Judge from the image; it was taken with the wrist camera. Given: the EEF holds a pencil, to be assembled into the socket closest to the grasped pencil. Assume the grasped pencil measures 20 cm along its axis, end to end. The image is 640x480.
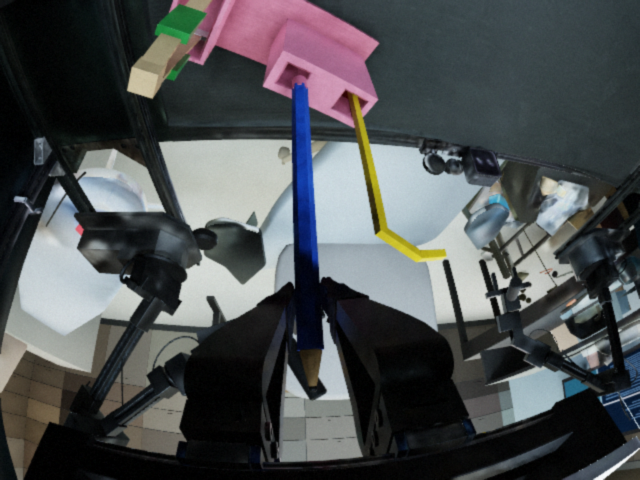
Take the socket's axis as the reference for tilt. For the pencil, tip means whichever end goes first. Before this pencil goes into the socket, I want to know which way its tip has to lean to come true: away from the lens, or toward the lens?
Away from the lens
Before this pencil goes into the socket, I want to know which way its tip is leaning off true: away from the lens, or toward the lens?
Toward the lens
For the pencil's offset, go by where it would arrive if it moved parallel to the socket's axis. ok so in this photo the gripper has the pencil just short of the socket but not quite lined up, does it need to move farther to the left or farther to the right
farther to the left
